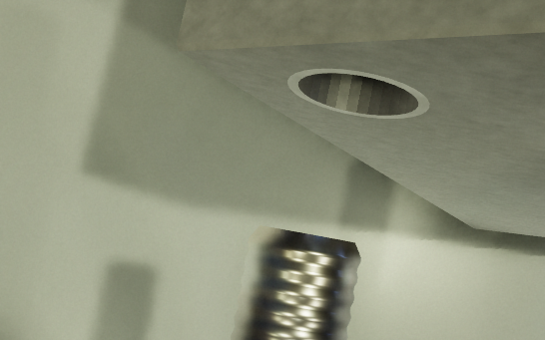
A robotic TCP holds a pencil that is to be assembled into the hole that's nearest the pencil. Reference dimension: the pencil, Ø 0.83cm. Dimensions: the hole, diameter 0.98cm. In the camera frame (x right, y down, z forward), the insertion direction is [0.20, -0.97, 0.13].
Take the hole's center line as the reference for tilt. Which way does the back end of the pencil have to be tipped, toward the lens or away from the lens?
Toward the lens

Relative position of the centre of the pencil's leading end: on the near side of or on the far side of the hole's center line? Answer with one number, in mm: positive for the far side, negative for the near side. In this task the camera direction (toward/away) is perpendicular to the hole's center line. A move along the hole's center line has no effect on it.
-4.0

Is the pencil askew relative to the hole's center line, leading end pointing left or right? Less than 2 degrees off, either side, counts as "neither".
neither
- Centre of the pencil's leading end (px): (307, 233)
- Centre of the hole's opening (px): (357, 95)
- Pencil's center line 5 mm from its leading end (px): (295, 301)
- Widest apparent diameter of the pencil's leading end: 114 px
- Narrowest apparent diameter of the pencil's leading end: 2 px
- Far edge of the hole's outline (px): (353, 112)
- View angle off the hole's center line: 72 degrees
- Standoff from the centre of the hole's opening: 12.2 mm
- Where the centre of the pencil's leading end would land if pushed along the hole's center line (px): (338, 75)
